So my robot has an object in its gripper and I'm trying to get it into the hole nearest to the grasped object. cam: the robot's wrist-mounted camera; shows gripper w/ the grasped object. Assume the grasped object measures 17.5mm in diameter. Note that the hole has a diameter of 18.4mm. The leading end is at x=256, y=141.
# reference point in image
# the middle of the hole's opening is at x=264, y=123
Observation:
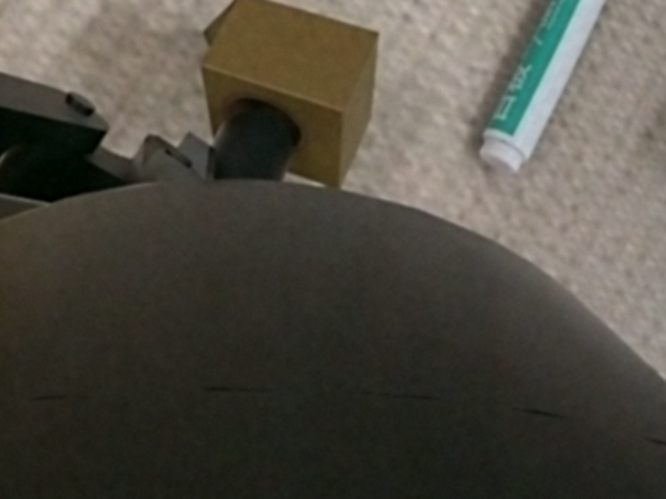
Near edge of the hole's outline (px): x=273, y=105
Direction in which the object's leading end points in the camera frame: [0.26, -0.50, 0.83]
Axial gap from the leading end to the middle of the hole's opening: 5.0 mm
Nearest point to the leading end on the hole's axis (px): x=255, y=140
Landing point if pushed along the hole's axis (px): x=264, y=124
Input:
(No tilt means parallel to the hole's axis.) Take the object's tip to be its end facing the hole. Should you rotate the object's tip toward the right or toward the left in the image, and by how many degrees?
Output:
Toward the right, 3°
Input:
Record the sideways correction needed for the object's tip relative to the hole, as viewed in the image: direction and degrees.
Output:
Right, 3°
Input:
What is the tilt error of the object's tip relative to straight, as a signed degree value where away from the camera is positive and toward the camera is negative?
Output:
+27°
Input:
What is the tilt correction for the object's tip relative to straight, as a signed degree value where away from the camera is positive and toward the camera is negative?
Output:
-27°
